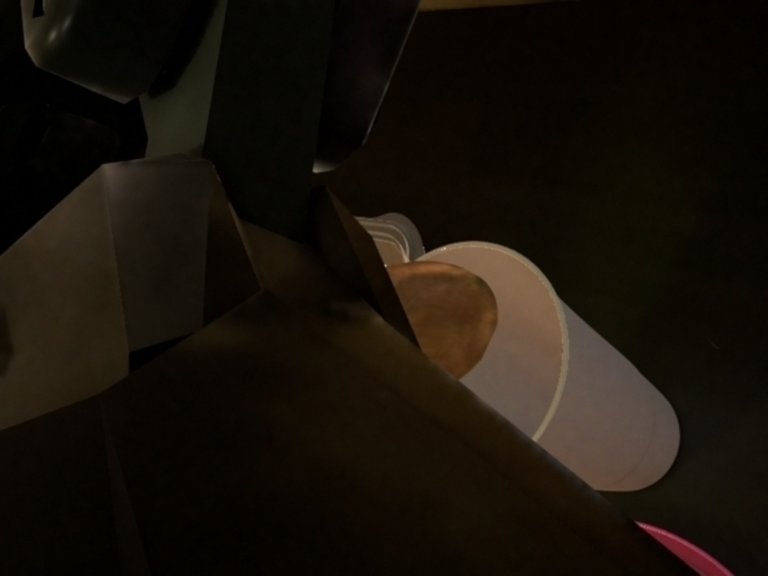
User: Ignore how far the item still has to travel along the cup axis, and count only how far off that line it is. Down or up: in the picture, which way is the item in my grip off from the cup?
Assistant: up
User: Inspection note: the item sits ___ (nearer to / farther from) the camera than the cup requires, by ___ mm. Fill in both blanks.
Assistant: Nearer to, 12.3 mm
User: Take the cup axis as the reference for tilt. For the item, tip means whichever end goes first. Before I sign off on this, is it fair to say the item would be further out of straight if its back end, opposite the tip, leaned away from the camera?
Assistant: No
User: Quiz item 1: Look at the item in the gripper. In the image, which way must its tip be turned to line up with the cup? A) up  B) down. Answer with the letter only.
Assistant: B
